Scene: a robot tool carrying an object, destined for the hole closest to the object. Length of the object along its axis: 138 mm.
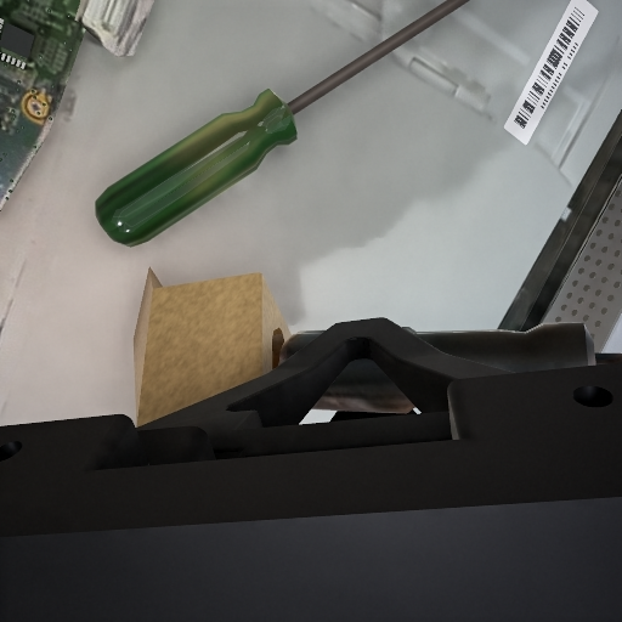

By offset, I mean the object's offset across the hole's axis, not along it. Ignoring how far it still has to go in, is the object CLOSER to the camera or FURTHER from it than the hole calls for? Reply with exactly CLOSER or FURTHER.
CLOSER

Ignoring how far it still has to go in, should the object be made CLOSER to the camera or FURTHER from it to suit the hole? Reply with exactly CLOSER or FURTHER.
FURTHER

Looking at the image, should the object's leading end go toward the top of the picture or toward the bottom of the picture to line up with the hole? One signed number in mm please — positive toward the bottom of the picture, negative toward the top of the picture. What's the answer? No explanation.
0

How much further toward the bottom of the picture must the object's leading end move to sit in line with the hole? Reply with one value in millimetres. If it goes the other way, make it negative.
0
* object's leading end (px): (286, 368)

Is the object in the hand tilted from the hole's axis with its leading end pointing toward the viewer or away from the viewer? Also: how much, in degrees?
away, 11°

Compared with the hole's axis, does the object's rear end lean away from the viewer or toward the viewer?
toward
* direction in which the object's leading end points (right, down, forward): [-0.94, 0.04, 0.34]
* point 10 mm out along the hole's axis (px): (316, 366)

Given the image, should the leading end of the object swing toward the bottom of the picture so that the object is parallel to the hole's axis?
yes
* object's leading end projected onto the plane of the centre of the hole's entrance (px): (278, 369)
